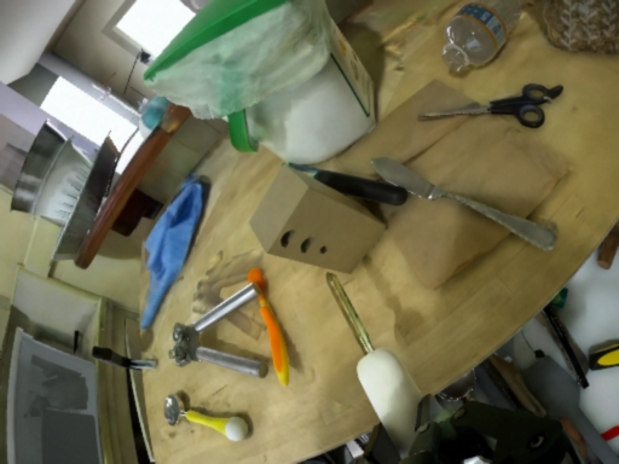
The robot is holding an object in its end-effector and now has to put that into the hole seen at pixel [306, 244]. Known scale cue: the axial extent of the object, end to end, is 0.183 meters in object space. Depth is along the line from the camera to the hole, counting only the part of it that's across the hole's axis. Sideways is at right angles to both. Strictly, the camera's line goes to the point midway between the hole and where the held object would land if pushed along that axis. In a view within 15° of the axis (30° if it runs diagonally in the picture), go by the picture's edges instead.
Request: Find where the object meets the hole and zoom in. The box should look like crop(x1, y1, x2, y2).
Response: crop(270, 190, 400, 320)
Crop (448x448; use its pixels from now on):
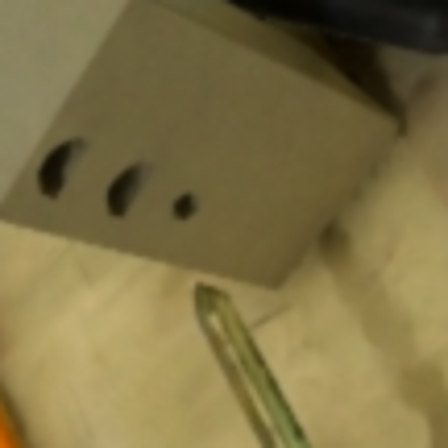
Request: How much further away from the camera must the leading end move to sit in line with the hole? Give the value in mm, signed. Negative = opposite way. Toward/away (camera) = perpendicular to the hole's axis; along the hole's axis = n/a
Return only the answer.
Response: -8.1
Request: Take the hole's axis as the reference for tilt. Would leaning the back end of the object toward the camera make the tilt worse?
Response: No
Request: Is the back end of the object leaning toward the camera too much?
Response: No
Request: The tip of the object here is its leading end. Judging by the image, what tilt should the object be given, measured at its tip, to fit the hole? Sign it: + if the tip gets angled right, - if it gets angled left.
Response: -8°
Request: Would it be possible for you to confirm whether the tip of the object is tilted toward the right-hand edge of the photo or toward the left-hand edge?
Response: It is tilted toward the right-hand edge.
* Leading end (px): (195, 283)
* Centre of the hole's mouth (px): (126, 187)
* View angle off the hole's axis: 47 degrees
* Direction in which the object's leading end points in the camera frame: [-0.38, -0.67, 0.63]
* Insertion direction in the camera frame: [-0.46, -0.54, 0.71]
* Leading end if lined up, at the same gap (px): (184, 262)
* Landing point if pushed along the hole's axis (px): (137, 209)
